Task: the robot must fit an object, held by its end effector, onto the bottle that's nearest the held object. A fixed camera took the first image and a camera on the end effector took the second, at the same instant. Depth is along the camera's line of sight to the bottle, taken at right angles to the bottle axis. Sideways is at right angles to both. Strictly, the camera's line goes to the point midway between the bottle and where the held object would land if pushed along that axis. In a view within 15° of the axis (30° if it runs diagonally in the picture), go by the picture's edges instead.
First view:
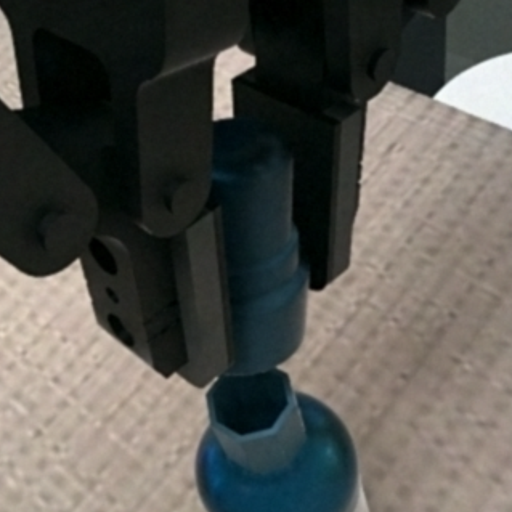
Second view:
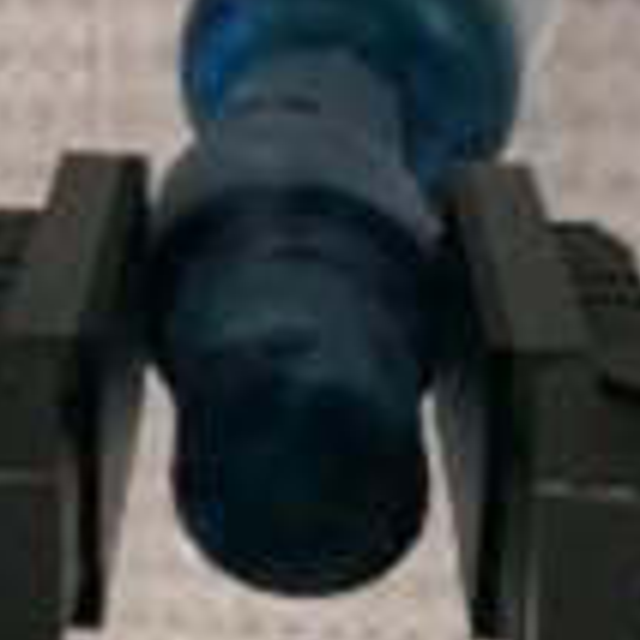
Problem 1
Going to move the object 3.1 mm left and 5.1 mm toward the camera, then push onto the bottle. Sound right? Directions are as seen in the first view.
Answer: Not yet. Swing the object's back end 10 degrees left and 7 degrees toward the camera, pivoting on its leading end. Then make that move, and slide it straight on.
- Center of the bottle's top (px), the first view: (249, 399)
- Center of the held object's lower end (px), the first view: (240, 329)
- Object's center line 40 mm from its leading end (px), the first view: (228, 156)
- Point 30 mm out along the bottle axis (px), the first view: (219, 320)
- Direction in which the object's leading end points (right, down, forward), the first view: [0.07, 0.69, 0.72]
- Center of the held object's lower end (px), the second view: (290, 238)
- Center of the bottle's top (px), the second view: (278, 187)
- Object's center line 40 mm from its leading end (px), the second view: (285, 474)
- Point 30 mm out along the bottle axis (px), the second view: (194, 320)
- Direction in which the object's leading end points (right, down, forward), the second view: [0.04, -0.32, 0.95]
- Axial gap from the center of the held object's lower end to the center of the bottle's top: 17.7 mm
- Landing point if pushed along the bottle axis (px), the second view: (332, 165)
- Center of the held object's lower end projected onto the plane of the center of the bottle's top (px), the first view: (256, 373)
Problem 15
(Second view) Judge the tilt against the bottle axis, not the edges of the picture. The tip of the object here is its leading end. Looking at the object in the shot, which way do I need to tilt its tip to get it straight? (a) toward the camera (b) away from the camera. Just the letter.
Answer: a
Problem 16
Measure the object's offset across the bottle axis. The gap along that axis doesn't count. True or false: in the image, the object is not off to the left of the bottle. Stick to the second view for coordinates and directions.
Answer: True
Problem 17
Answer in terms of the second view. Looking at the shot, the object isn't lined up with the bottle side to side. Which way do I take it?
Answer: Left
